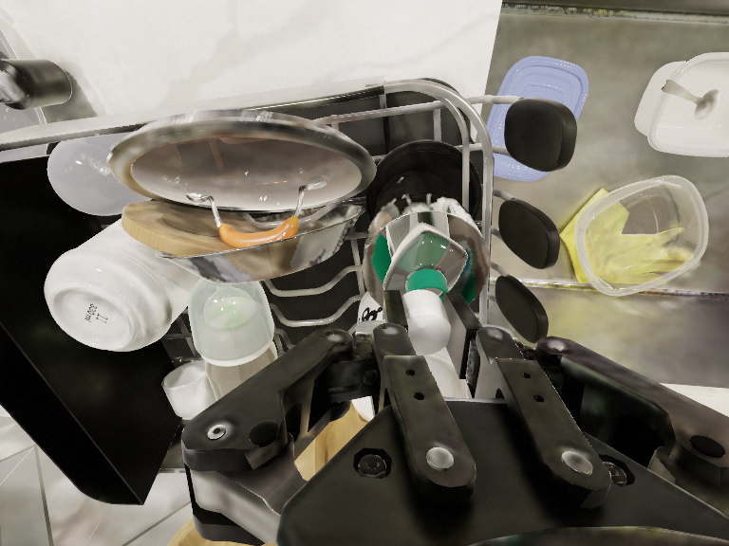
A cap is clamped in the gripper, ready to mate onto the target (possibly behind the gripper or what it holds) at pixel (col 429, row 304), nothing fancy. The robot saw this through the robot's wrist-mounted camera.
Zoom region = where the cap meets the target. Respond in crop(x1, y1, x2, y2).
crop(370, 250, 490, 370)
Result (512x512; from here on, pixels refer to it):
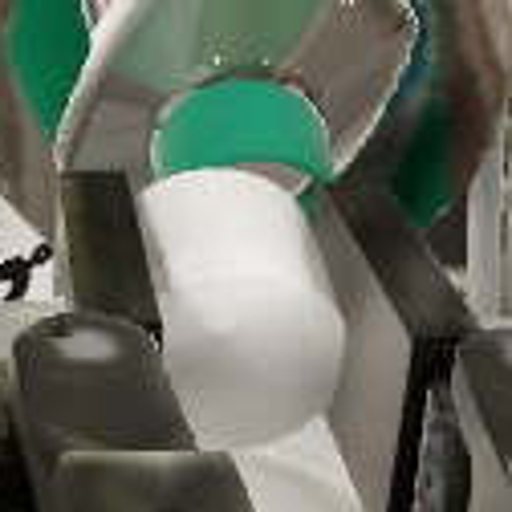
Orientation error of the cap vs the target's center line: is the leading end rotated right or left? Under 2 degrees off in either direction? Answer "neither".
Left
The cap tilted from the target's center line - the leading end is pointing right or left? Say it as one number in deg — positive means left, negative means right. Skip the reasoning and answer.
5
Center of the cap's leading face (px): (206, 259)
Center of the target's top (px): (253, 231)
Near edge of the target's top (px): (243, 154)
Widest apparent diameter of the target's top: 186 px
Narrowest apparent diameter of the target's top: 149 px
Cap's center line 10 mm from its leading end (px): (220, 316)
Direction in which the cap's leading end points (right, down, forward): [-0.02, -0.49, 0.87]
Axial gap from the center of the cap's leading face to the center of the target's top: 3.4 mm
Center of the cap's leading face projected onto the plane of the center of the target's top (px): (204, 241)
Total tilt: 5 degrees
